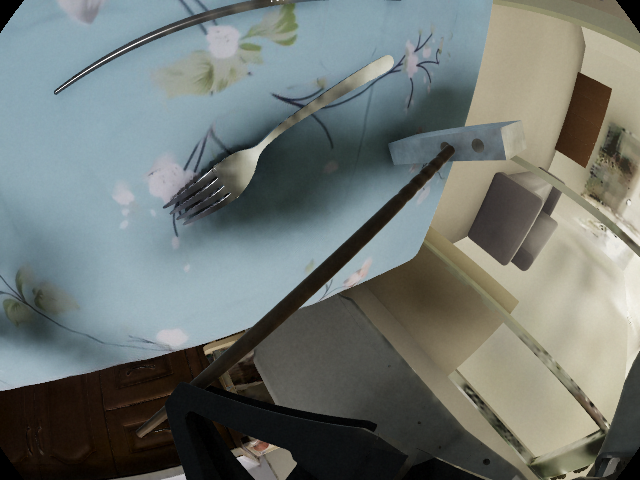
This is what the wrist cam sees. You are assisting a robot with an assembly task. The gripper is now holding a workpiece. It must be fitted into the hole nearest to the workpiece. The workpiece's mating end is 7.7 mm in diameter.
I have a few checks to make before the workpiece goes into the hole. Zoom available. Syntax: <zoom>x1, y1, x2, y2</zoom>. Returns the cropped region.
<zoom>390, 80, 490, 180</zoom>
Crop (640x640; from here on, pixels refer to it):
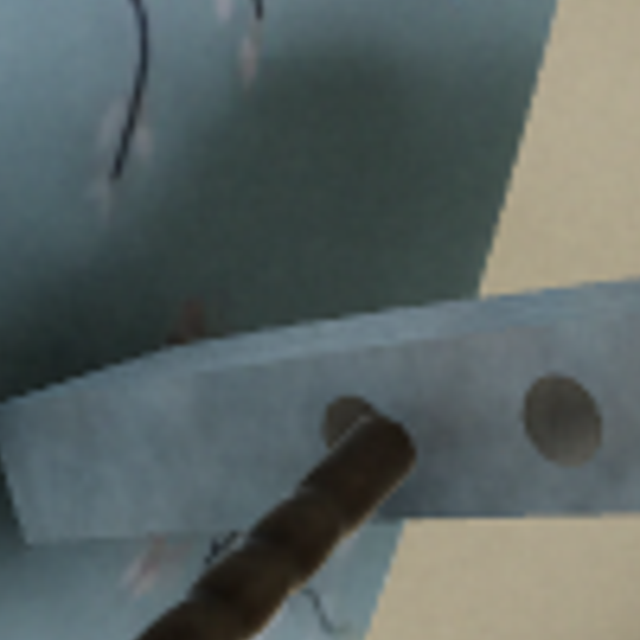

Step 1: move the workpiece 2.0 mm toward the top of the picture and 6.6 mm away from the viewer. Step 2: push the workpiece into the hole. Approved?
No. Tilt the workpiece's back end 12.7° toward the top of the picture and 4.6° away from the viewer, pivoting on its leading end. Then make that move, and slide it straight in.
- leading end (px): (387, 444)
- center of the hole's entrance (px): (356, 437)
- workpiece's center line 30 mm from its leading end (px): (261, 572)
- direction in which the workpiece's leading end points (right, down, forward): [0.71, -0.62, 0.34]
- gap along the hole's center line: 3.6 mm
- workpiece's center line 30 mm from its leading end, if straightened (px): (212, 516)
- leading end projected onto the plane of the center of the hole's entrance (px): (405, 437)
